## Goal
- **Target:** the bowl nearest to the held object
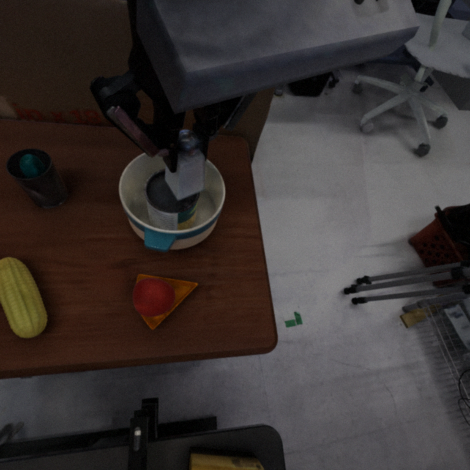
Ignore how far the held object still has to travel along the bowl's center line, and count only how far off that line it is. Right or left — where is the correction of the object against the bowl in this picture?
Left
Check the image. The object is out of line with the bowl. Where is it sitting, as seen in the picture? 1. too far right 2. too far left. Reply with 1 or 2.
1
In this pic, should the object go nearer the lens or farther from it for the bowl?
Farther
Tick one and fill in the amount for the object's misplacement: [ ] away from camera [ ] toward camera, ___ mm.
Toward camera, 2.9 mm
